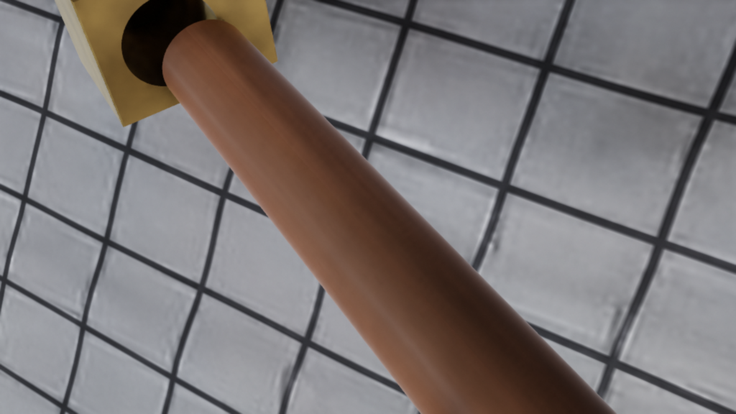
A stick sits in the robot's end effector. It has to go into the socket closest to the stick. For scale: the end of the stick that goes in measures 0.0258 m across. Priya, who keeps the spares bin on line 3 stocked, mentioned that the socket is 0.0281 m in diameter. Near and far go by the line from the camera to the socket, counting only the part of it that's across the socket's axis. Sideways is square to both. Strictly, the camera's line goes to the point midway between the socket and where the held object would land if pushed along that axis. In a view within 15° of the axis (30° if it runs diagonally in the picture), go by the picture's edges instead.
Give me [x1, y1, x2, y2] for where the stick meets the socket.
[50, 0, 350, 300]
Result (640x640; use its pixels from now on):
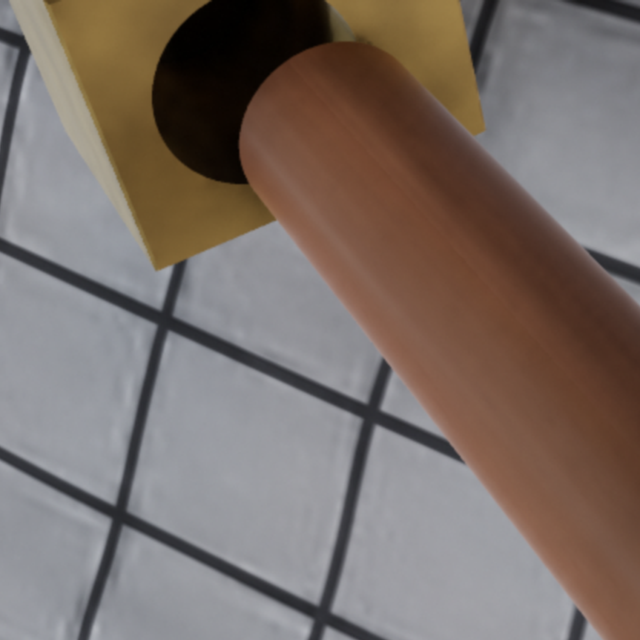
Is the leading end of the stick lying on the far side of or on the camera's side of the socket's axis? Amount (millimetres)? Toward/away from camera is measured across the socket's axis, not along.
9.7 mm to the far side
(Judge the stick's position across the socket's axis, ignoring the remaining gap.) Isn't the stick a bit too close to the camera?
No
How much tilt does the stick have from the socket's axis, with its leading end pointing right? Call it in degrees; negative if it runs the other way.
0
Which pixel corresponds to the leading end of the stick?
(330, 130)
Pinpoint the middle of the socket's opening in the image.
(260, 87)
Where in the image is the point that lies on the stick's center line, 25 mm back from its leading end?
(413, 224)
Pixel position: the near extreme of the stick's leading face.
(276, 64)
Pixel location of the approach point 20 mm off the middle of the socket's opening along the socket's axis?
(321, 162)
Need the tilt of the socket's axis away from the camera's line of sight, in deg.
34
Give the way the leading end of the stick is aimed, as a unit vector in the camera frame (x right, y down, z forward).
[-0.54, -0.58, 0.61]
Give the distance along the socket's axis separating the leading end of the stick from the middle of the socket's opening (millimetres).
3.1
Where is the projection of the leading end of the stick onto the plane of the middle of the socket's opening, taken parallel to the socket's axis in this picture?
(321, 119)
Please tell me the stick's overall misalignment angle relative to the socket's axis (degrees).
0
